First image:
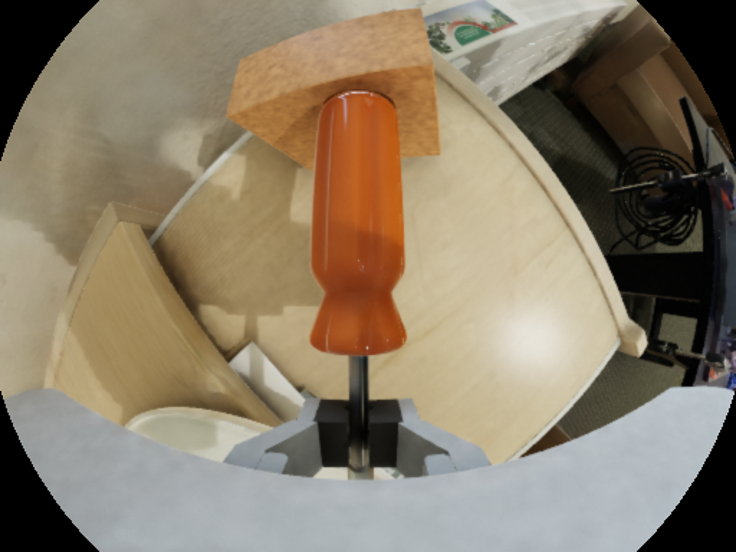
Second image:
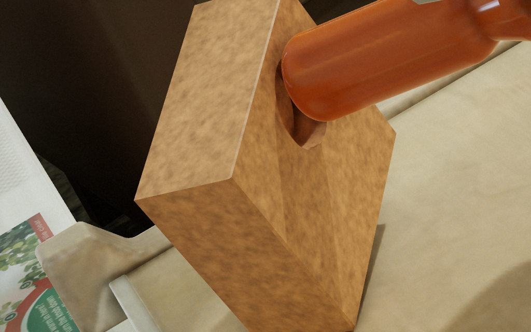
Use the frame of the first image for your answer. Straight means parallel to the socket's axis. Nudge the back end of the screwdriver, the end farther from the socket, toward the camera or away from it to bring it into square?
Away from it
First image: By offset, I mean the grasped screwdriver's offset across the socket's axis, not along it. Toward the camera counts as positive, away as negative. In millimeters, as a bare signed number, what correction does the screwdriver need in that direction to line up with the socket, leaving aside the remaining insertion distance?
-6
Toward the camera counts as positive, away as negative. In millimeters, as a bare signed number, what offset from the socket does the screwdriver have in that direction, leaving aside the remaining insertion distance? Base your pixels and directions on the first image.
6
